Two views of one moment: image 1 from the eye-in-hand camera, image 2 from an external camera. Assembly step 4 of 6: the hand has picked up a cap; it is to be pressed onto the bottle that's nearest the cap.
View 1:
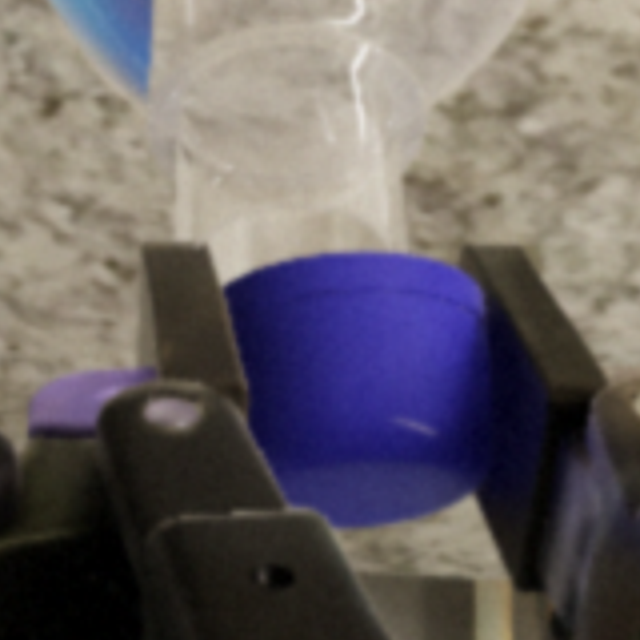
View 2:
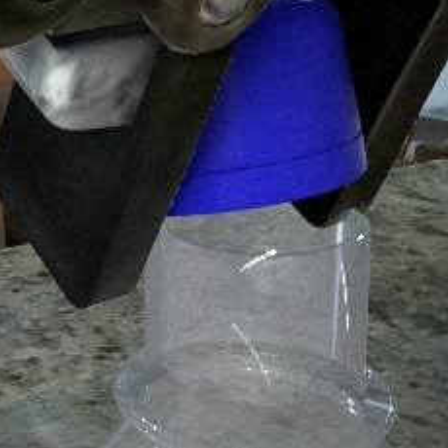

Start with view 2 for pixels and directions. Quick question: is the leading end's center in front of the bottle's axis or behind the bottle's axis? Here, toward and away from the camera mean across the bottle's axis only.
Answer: In front
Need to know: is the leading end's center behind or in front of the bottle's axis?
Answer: In front
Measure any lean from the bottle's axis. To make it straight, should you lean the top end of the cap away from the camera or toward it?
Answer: toward
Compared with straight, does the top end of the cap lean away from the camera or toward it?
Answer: away
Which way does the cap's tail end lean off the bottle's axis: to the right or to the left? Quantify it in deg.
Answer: Left, 10°
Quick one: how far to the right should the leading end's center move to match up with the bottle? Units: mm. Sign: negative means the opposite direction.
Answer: +3
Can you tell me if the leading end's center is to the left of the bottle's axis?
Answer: Yes
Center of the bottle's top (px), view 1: [291, 274]
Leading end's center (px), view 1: [341, 313]
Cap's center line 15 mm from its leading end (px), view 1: [349, 450]
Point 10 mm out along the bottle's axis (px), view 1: [293, 352]
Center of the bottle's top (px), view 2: [256, 219]
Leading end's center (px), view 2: [229, 183]
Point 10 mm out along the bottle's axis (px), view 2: [258, 134]
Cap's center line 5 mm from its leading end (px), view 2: [222, 138]
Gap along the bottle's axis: 5 mm
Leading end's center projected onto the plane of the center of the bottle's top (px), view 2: [228, 229]
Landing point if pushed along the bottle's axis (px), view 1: [339, 271]
